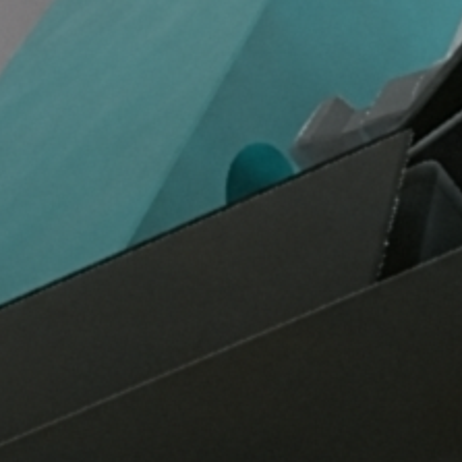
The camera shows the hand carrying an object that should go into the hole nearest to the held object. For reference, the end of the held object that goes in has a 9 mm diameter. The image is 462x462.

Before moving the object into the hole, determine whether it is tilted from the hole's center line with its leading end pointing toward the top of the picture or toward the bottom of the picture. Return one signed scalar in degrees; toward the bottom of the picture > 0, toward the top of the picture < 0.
0

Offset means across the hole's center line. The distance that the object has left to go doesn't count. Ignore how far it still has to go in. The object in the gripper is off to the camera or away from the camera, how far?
To the camera, 6.7 mm.

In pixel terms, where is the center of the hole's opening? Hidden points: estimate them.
(263, 198)

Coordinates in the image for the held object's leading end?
(302, 153)

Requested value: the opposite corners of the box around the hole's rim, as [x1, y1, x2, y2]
[225, 142, 300, 255]

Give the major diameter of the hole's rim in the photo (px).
114

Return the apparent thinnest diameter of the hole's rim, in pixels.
74

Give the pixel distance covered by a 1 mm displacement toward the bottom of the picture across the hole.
10.7

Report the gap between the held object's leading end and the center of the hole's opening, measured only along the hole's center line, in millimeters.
11.1

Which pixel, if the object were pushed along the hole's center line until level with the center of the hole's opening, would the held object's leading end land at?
(210, 180)

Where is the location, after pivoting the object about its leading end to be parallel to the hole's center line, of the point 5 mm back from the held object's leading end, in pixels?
(345, 141)

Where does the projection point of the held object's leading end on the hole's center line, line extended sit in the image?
(354, 173)

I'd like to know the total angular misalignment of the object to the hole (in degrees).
0
